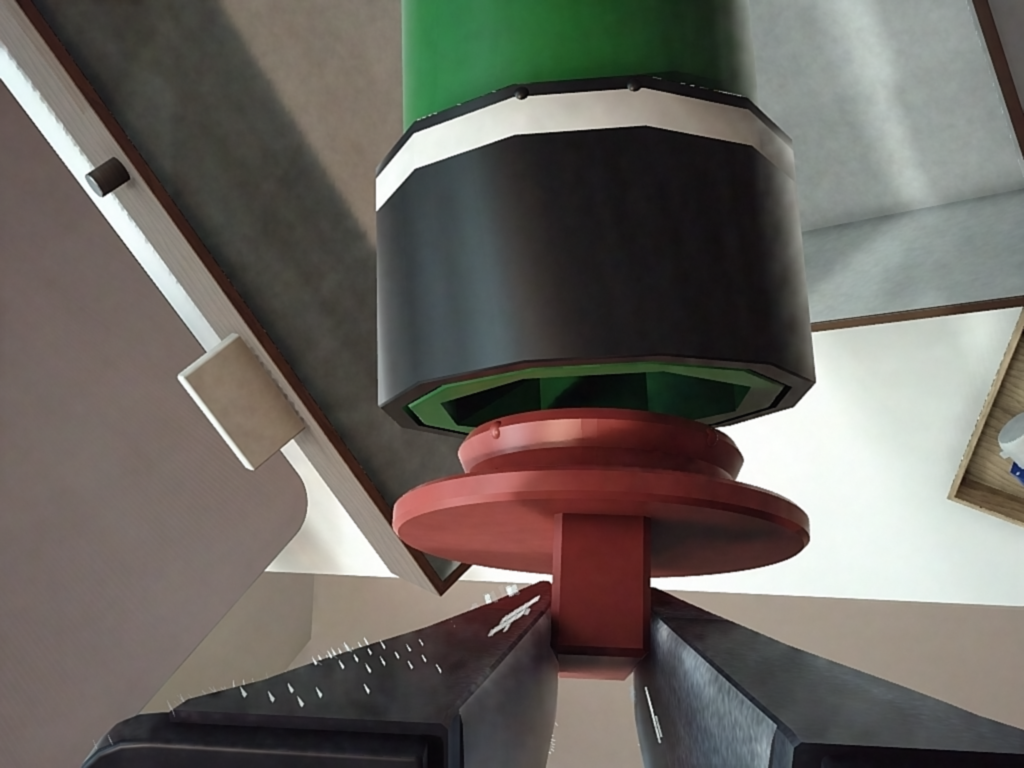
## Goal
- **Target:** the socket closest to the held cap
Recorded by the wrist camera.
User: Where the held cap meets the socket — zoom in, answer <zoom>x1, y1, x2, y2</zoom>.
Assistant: <zoom>290, 148, 910, 768</zoom>
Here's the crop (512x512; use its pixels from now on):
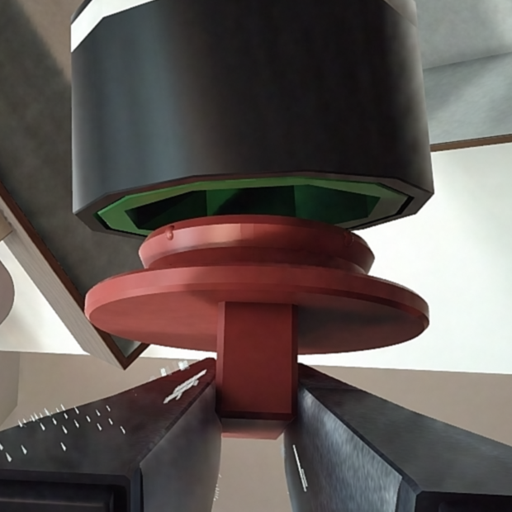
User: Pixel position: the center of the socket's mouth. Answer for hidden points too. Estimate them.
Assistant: (251, 214)
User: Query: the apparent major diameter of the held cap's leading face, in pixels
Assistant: 232
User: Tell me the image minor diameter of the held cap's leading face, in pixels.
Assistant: 64
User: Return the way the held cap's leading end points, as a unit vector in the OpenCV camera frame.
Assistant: [0.05, -0.94, 0.33]
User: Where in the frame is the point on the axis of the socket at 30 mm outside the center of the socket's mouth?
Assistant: (260, 389)
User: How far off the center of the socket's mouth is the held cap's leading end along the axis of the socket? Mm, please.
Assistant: 5.8 mm
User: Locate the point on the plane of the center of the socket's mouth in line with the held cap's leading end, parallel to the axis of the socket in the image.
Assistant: (253, 217)
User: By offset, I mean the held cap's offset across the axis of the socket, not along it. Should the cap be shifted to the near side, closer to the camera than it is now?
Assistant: Yes
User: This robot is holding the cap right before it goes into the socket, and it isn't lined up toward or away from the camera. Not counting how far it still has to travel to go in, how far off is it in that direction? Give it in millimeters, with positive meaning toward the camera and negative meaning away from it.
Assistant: -2.5 mm
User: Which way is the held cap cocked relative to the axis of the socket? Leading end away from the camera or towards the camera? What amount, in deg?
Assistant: 7° away
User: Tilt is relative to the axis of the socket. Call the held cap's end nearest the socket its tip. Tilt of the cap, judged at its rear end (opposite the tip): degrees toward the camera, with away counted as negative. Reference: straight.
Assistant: 7°
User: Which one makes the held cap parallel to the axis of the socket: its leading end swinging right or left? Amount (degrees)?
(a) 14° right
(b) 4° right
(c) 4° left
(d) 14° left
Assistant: c
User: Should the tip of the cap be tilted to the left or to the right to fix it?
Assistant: The tip should be tilted to the left.
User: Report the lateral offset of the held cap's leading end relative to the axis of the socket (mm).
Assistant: 2.5
